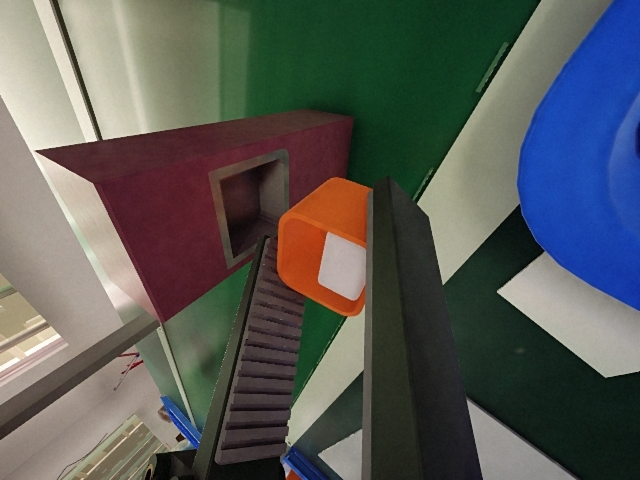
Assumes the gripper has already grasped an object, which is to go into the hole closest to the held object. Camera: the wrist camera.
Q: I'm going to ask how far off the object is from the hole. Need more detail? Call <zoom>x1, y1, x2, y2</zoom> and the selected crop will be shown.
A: <zoom>120, 60, 370, 310</zoom>
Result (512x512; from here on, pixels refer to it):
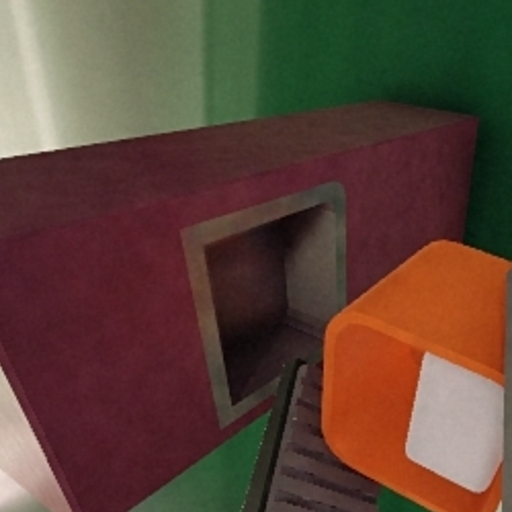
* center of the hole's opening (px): (284, 300)
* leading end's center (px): (374, 337)
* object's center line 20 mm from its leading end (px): (472, 380)
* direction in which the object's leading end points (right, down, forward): [-0.87, -0.39, 0.28]
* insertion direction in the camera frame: [-0.84, -0.35, 0.40]
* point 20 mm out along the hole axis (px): (364, 332)
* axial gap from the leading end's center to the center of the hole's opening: 22.4 mm
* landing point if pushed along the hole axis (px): (283, 300)
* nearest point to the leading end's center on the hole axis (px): (374, 337)
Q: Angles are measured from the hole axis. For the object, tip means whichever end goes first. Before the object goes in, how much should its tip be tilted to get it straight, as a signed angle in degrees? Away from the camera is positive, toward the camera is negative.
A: +7°
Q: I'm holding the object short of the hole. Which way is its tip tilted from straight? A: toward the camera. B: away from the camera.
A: A
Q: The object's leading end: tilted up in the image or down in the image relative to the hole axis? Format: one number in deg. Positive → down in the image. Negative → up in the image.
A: -2
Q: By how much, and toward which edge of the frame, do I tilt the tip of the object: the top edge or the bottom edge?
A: 2° toward the bottom edge
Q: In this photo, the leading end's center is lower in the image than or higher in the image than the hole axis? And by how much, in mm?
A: lower, 0.1 mm
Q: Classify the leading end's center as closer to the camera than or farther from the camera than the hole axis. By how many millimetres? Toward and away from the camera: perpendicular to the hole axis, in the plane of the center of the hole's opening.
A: closer, 0.2 mm
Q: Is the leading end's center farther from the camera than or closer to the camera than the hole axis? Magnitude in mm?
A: closer, 0.2 mm
